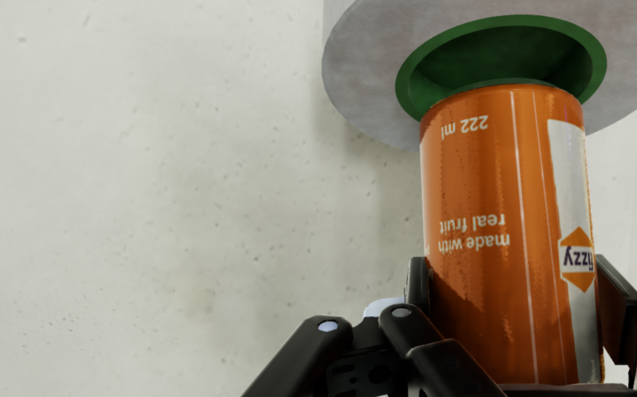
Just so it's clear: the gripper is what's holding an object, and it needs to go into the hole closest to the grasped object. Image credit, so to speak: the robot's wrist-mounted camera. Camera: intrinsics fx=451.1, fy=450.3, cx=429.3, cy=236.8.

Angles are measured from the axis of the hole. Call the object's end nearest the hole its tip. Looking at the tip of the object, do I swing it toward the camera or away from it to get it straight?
Away

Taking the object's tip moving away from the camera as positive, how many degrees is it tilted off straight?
-8°

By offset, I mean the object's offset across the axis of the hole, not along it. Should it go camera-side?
Yes.

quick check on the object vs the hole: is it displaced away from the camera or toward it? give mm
away from the camera, 6.4 mm

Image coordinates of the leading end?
(497, 106)

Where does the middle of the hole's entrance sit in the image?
(497, 88)

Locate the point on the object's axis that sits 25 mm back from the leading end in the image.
(502, 174)

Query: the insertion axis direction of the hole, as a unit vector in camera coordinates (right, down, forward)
[-0.03, -0.97, 0.24]

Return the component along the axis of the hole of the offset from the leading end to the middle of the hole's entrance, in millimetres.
3.5

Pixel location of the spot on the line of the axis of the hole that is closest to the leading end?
(498, 97)

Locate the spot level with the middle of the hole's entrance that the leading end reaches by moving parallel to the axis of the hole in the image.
(497, 98)

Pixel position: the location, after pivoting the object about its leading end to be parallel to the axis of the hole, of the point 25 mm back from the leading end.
(502, 171)
